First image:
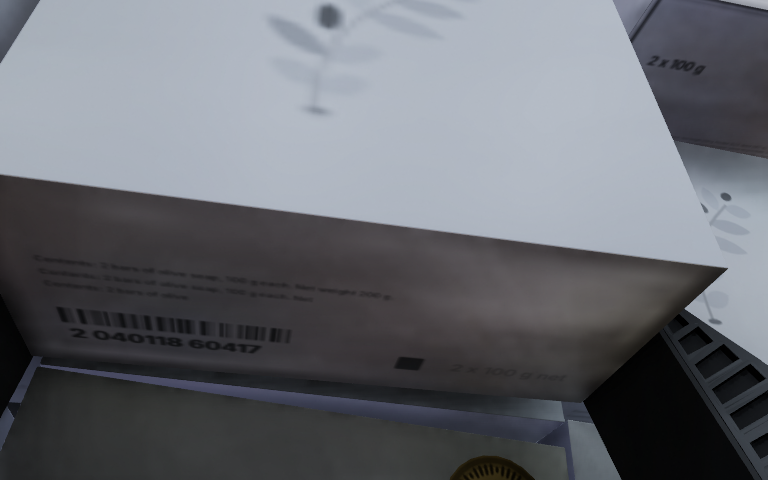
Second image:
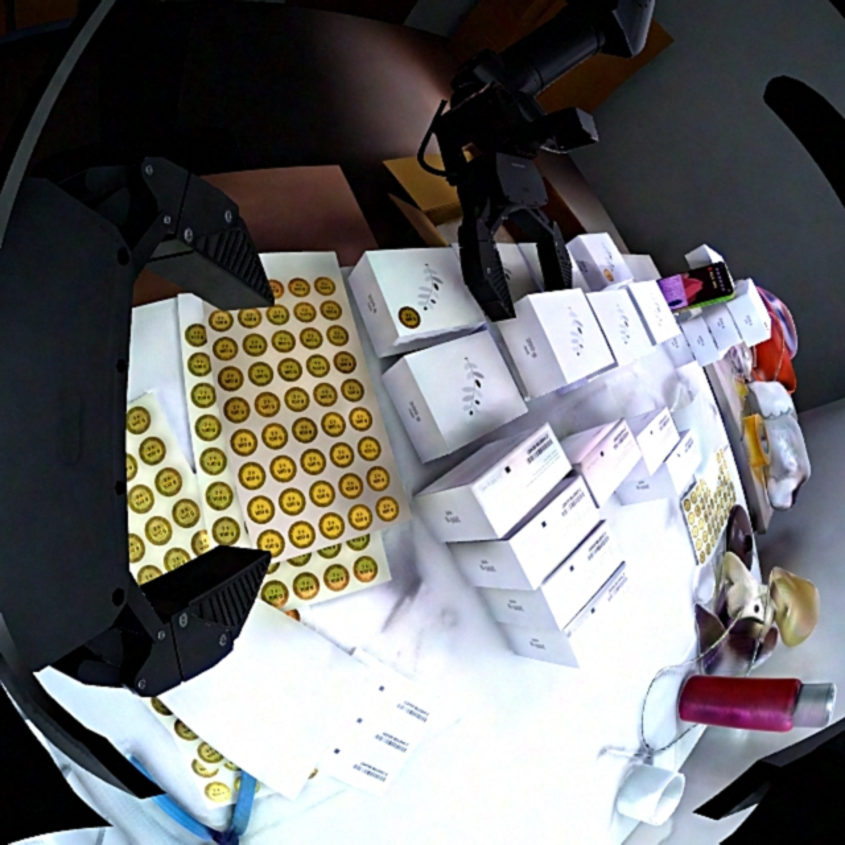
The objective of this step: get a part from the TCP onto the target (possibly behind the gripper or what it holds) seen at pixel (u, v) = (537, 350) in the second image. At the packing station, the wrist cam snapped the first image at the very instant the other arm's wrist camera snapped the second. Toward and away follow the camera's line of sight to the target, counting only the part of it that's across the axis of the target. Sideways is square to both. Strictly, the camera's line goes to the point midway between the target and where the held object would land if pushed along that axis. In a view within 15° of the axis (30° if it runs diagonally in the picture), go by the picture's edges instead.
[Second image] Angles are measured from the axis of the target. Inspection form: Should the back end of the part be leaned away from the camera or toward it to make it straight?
The back end should be leaned 3° toward the camera.
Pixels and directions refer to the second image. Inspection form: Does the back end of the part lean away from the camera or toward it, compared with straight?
The back end leans 3° away from the camera.
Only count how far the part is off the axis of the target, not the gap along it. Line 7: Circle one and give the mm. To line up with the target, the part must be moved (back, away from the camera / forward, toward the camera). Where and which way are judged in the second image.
Forward, toward the camera, 1.1 mm
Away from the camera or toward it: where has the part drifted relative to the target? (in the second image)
Away from it
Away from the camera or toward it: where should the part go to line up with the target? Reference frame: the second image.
Toward it
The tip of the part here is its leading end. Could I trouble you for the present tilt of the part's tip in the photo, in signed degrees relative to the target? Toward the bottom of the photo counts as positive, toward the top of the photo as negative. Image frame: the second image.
-2°
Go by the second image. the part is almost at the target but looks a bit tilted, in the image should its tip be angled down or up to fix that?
its tip should be angled down.
